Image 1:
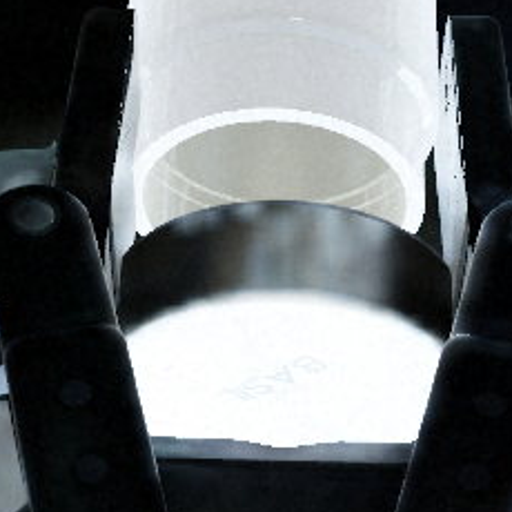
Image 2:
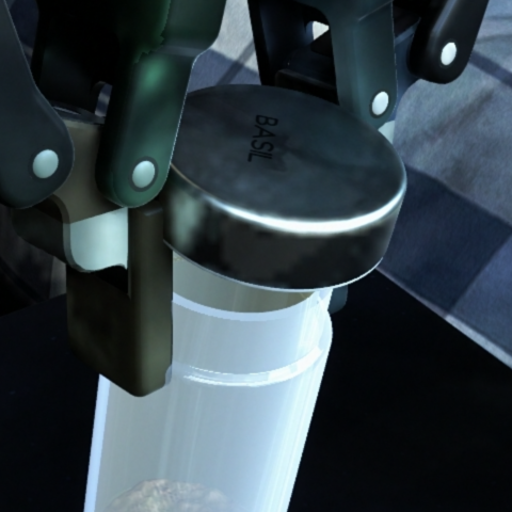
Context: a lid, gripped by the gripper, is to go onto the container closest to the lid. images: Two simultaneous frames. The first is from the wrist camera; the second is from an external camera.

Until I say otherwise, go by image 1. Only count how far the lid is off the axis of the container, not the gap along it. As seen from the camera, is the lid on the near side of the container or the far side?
far

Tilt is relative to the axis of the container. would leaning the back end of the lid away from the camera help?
no

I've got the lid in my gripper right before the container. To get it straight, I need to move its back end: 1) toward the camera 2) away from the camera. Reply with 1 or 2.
1

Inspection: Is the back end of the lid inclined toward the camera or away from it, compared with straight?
The back end is inclined 2.4° away from the camera.

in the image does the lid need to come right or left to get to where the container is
left

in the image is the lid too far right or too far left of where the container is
too far right
